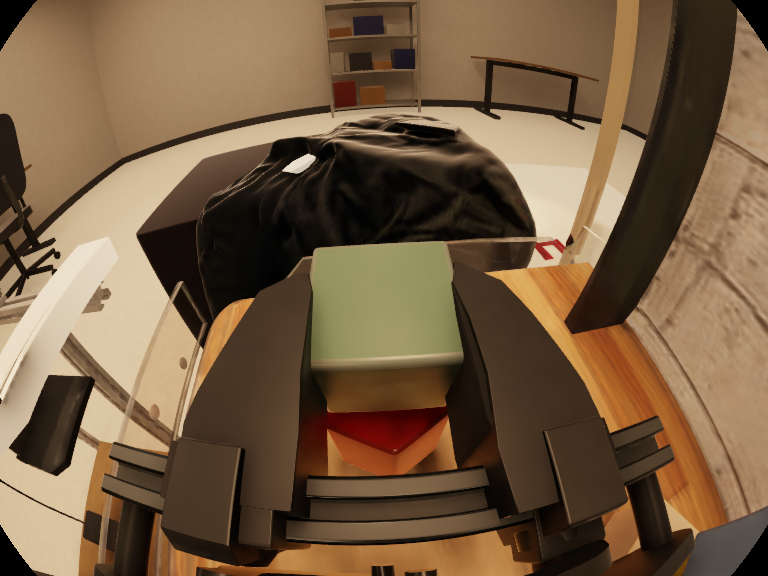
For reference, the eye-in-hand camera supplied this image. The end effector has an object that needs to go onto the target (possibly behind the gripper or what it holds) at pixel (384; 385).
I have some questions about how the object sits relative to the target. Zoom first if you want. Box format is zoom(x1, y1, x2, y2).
zoom(170, 180, 520, 530)
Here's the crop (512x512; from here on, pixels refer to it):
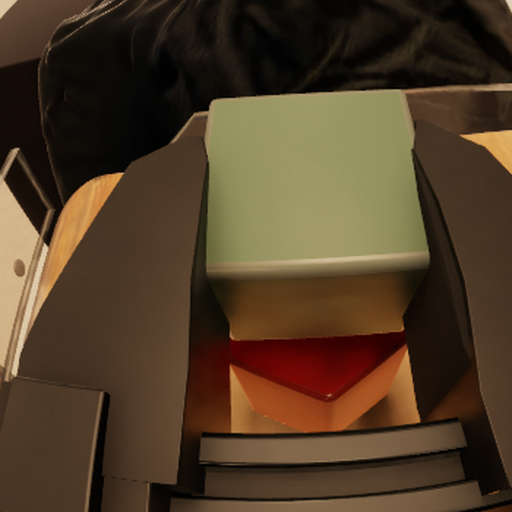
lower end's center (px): (314, 262)
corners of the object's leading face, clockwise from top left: (236, 198), (385, 190), (406, 332), (229, 342)
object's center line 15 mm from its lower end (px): (311, 219)
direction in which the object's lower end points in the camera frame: [0.03, 0.62, 0.78]

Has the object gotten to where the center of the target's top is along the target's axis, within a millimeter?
no
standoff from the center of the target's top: 13.6 mm
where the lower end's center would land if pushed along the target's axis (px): (316, 299)

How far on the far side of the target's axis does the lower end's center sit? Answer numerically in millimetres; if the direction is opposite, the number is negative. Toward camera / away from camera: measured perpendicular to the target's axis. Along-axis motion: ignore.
0.3

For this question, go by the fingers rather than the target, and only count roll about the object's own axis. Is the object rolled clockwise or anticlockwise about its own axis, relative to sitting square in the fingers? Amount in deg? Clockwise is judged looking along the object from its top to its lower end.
0°

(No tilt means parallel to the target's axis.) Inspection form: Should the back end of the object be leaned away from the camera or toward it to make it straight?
The back end should be leaned 9° away from the camera.

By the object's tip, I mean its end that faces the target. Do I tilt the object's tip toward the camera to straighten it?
Yes.
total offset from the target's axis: 0.7 mm
